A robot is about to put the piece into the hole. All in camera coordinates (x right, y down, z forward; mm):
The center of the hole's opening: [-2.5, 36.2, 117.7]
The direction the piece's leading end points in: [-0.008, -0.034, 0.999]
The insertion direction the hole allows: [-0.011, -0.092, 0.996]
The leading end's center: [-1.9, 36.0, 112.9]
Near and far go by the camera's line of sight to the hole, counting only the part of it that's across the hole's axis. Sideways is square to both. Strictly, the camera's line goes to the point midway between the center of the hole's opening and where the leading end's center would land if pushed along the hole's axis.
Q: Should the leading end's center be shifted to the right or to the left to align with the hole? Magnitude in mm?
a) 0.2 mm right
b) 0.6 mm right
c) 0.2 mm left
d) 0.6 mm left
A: d
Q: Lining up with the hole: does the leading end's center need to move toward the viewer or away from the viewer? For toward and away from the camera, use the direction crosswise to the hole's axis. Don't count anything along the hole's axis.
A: Away
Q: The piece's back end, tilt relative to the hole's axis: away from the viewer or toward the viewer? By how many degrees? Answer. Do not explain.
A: Toward, 3°
